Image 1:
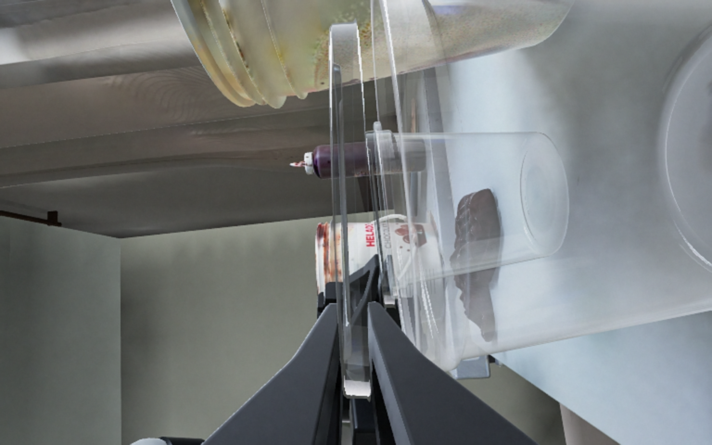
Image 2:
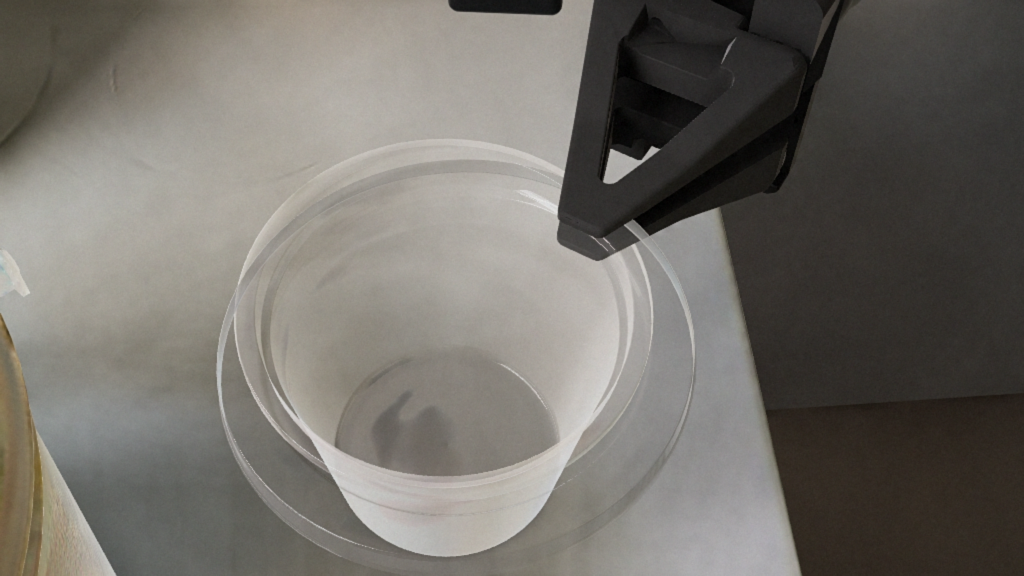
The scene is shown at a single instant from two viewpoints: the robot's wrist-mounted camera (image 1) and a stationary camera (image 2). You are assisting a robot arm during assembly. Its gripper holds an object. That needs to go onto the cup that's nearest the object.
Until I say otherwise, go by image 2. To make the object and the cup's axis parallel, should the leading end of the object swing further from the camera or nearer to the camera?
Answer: further

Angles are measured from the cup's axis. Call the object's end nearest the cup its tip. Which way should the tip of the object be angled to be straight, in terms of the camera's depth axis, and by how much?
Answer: Away from the camera, 4.0°

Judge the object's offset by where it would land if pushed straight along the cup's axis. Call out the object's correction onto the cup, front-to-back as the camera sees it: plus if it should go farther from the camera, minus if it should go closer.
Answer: +22.4 mm

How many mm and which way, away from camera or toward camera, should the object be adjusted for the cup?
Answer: 22.4 mm away from the camera.

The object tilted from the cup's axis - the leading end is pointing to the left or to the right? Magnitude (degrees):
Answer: 3.5 degrees right

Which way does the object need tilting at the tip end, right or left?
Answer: Left

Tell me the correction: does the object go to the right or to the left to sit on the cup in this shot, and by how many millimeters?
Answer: To the left, 3.0 millimeters

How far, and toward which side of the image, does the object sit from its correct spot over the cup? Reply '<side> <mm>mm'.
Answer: right 3.0mm

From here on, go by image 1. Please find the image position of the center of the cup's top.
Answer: x=390, y=190

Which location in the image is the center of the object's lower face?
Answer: x=359, y=212

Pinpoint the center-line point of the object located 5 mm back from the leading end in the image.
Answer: x=346, y=212

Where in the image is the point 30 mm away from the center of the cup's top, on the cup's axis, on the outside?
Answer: x=294, y=200

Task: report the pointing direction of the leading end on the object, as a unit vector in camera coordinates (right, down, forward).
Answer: [1.00, -0.04, 0.02]

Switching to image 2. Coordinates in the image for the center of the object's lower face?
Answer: x=457, y=347

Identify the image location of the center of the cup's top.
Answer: x=446, y=297

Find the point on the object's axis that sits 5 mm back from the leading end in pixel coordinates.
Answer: x=456, y=337

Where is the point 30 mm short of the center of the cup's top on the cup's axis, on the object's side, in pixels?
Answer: x=445, y=237

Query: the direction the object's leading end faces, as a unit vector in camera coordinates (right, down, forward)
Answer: [0.02, 0.59, 0.81]

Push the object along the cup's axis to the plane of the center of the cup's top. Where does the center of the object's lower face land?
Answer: x=457, y=366

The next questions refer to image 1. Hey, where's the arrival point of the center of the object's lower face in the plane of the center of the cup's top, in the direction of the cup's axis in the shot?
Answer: x=389, y=209
